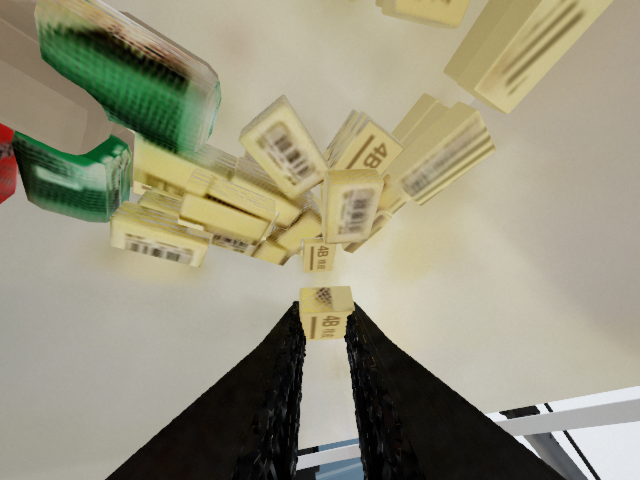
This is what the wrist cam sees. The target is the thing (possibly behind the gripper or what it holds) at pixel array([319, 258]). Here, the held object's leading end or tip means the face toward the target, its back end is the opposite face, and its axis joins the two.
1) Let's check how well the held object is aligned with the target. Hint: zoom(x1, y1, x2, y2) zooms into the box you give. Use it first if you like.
zoom(240, 220, 380, 360)
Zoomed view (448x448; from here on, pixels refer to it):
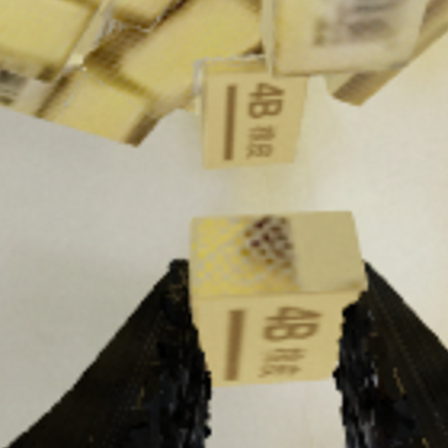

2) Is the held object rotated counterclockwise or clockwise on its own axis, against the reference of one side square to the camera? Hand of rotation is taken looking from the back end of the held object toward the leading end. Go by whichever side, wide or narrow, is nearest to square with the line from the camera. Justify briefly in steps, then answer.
Across its leading end, its midline runs from (190, 272) to (336, 264)
Square to the camera, that would run from (191, 275) to (336, 260)
So it's rolled about 6° clockwise
Answer: clockwise

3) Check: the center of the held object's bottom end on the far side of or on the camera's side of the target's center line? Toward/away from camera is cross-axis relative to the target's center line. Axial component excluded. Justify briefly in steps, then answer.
Leading end at (264, 268), target at (253, 123)
Gap along the axis ≈ 29.6 mm
Pushed straight on, it lands at (239, 111)
Its miss has a component of 14.6 px towards the camera
Scale that way ≈ 3.54 px/mm
Offset = 14.6 / 3.54 = 4.1 mm
Answer: camera's side

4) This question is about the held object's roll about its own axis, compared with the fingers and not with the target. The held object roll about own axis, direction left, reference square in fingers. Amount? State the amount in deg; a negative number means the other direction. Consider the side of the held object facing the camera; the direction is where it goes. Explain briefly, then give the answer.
Across its leading end, its midline runs from (190, 272) to (336, 264)
Square in the fingers, that would run from (191, 275) to (336, 261)
So it's rolled about 5° right
Answer: -5

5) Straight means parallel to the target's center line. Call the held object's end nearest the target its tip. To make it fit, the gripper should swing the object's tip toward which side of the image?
Left

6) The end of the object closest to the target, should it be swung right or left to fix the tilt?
It should be swung left.

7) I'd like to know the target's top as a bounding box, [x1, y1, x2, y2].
[202, 66, 313, 172]

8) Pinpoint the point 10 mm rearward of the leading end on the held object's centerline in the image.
(270, 338)

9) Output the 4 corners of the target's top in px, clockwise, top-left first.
(202, 73), (313, 66), (296, 165), (202, 172)

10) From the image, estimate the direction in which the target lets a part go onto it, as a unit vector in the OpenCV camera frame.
[-0.13, -0.72, 0.68]

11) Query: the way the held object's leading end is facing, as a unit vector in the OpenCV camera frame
[-0.08, -0.73, 0.68]

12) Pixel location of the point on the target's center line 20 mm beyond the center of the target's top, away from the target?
(270, 221)

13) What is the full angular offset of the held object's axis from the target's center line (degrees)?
3
